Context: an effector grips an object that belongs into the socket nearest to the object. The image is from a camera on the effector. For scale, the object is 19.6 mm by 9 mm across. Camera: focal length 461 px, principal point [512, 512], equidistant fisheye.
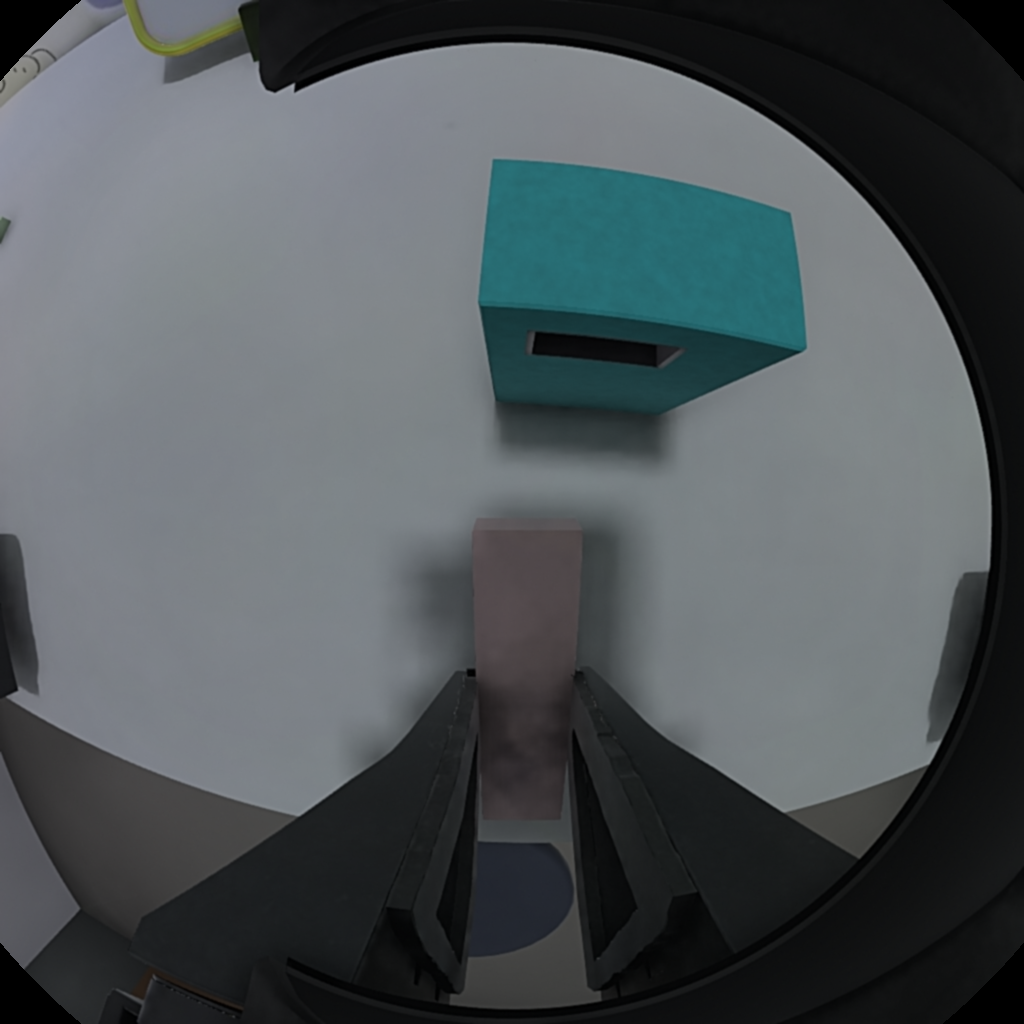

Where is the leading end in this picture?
[527, 523]

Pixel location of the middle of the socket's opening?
[602, 350]

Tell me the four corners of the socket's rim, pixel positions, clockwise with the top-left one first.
[535, 331], [680, 348], [656, 367], [531, 354]

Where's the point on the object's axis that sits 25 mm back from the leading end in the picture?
[525, 643]

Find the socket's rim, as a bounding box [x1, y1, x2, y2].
[531, 331, 680, 367]

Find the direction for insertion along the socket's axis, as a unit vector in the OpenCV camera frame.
[0.06, -1.00, -0.06]

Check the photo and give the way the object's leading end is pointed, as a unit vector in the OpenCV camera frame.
[0.00, -0.98, -0.22]

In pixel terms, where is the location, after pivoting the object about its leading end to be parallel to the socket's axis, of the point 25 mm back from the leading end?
[518, 651]

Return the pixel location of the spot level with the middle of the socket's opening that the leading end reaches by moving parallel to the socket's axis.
[537, 362]

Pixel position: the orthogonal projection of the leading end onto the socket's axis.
[592, 533]

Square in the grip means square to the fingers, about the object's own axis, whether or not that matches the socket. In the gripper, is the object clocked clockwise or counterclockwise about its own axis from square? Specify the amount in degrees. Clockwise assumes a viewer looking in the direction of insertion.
1° counterclockwise

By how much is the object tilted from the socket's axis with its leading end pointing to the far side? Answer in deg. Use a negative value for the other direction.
-10

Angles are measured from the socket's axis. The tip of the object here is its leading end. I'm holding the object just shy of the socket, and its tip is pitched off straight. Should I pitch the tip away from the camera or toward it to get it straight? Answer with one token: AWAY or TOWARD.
AWAY

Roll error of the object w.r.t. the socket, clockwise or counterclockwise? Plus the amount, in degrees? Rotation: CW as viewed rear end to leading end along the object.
0°

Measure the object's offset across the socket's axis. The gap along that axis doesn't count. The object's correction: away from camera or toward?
Toward the camera.

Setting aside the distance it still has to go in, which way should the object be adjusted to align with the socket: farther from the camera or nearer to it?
Nearer

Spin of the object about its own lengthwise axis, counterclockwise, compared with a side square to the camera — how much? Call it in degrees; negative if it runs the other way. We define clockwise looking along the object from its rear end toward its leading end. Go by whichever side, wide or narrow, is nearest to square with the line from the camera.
-2

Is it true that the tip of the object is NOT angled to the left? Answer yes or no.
no

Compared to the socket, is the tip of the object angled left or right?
Left.
